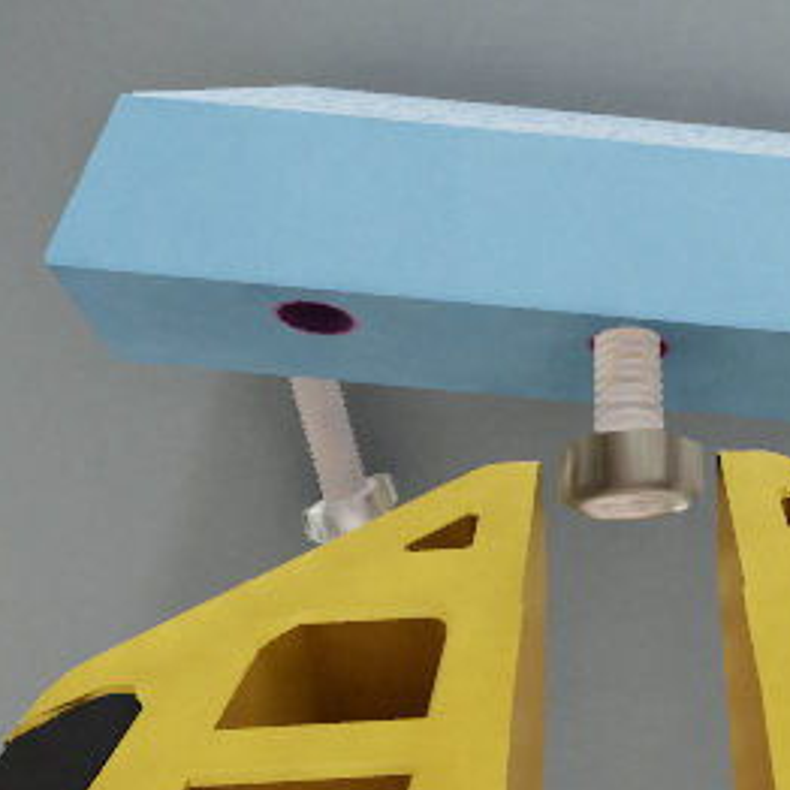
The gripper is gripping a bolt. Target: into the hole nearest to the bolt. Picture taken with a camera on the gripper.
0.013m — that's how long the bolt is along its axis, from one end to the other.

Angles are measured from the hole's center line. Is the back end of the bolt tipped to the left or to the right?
right

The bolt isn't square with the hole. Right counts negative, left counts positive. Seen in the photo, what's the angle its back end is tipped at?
-5°

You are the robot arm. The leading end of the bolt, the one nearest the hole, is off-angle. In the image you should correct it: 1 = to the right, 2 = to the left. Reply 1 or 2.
1

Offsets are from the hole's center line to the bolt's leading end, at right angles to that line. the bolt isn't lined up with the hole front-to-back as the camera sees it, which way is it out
forward, toward the camera

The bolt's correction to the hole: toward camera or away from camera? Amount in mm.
Away from camera, 2.5 mm.
